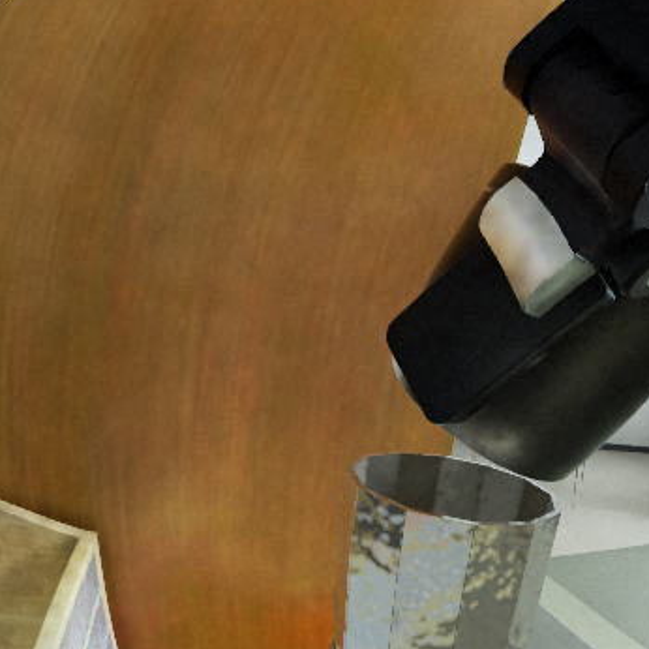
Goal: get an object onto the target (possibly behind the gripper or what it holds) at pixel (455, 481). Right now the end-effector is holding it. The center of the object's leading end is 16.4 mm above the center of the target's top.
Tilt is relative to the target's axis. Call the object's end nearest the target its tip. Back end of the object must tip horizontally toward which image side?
Left
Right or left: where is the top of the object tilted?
right
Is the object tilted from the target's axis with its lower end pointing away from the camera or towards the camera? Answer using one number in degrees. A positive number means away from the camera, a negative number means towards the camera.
12
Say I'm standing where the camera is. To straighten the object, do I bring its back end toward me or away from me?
Away
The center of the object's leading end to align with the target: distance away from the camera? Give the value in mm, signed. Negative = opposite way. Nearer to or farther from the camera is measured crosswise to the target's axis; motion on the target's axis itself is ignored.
-7.6
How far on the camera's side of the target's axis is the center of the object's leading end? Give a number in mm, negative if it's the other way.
-7.6
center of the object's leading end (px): [483, 410]
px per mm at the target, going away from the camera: 1.2
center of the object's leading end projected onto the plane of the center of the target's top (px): [470, 475]
